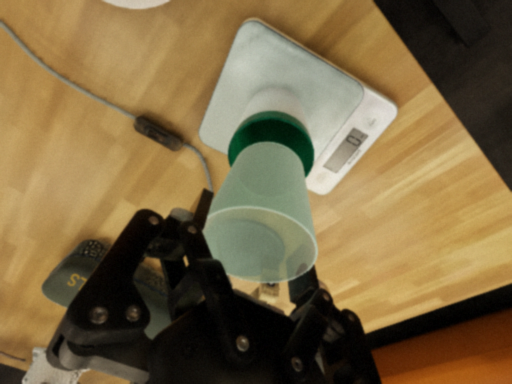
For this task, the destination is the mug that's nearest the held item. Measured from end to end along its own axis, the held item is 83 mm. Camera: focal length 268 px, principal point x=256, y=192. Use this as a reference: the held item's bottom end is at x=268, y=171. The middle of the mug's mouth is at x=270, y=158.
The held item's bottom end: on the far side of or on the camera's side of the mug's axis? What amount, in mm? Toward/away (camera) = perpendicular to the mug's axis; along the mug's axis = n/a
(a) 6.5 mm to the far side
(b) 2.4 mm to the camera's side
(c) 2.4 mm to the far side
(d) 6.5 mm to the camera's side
a

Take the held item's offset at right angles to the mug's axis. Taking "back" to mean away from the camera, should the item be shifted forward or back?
forward

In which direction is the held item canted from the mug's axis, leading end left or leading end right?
right

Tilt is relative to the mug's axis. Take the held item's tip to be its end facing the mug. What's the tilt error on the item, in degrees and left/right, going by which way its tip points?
3° right

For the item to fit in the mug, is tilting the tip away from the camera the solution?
Yes

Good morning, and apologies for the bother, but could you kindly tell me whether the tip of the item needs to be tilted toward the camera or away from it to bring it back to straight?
Away
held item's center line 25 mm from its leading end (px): x=265, y=190
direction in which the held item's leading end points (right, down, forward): [0.14, -0.66, 0.74]
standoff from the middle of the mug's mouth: 9.3 mm
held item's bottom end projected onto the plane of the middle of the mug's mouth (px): x=269, y=165
